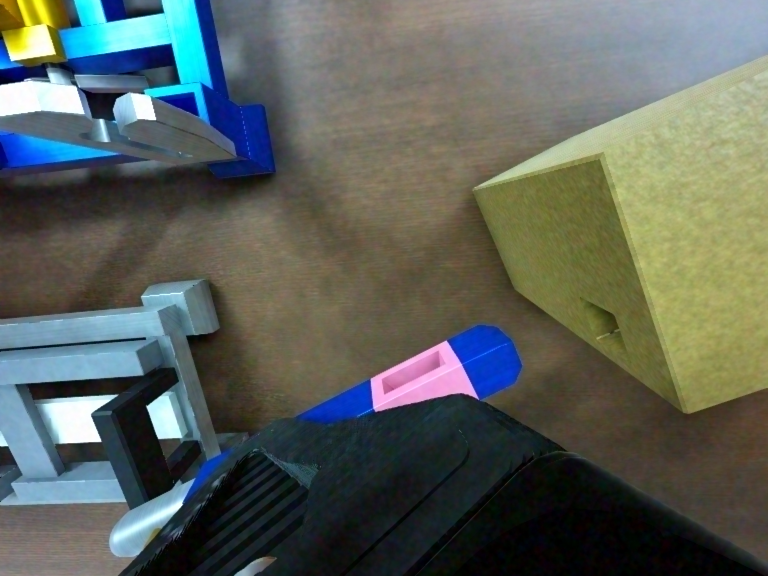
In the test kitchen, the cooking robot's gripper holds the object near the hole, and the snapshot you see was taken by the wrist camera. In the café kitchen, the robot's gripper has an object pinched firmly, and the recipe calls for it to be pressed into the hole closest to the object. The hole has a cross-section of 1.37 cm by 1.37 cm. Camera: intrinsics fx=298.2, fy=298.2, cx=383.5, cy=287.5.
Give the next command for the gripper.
Swing the object's back end 4° up in the image and 6° away from the camera, pivoting on its leading end. Roll it 7° counterclockwise, as seen from its back end. Shift the object 0.005 m down in the image and 0.005 m away from the camera. Then push it straight in.
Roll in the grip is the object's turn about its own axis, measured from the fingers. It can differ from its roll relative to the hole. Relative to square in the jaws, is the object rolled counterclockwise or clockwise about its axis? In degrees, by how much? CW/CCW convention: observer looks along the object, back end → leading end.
clockwise, 6°
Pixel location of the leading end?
(510, 345)
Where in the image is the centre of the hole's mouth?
(603, 328)
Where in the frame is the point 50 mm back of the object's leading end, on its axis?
(337, 431)
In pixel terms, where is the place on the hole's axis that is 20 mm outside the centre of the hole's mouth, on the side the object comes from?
(526, 359)
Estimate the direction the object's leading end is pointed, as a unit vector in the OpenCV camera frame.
[0.89, -0.46, -0.05]
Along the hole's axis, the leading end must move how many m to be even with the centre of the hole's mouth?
0.023 m
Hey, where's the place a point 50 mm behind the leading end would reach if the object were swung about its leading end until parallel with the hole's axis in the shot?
(340, 415)
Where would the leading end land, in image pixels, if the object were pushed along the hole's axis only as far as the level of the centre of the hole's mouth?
(600, 308)
